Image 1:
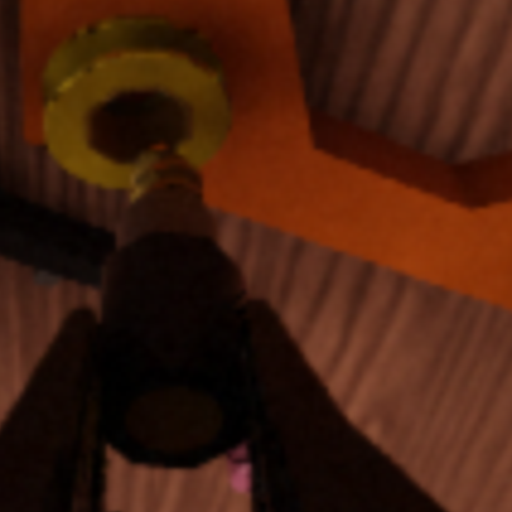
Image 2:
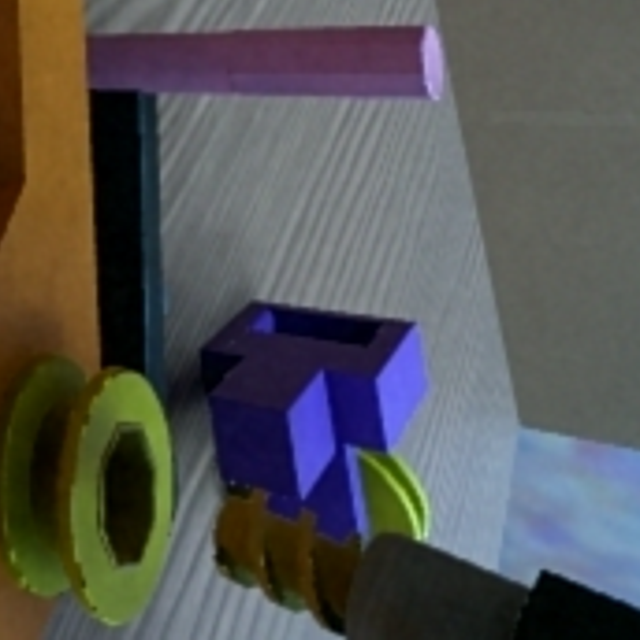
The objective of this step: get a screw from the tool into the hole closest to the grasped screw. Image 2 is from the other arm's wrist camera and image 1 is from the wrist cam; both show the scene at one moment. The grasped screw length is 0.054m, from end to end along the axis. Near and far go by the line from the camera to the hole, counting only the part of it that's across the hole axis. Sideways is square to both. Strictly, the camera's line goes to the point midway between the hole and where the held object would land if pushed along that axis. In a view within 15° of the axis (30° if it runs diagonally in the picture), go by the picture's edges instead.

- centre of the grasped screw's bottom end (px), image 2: (226, 525)
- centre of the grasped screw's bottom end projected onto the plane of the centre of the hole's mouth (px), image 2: (118, 492)
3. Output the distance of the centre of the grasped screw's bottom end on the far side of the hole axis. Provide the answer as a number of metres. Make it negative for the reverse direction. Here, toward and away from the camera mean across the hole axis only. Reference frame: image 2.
-0.0042
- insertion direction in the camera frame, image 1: [-0.11, -0.69, 0.72]
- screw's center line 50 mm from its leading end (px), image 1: (173, 399)
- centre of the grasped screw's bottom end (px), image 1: (165, 167)
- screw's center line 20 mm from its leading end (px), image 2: (430, 622)
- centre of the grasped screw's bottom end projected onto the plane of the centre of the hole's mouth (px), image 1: (157, 115)
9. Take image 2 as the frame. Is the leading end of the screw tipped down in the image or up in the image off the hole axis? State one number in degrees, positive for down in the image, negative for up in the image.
-10
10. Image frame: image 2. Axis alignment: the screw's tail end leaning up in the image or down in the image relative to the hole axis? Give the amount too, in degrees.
down, 10 deg
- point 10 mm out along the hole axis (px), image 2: (213, 520)
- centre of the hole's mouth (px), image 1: (139, 127)
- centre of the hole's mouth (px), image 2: (130, 495)
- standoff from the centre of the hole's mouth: 0.0127 m
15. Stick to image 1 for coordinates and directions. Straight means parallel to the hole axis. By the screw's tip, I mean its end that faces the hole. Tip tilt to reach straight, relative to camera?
9° toward the camera.
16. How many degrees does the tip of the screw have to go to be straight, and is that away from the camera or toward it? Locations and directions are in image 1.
9°, toward the camera
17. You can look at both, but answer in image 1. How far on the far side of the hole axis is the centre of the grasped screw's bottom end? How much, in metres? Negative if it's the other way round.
-0.0023
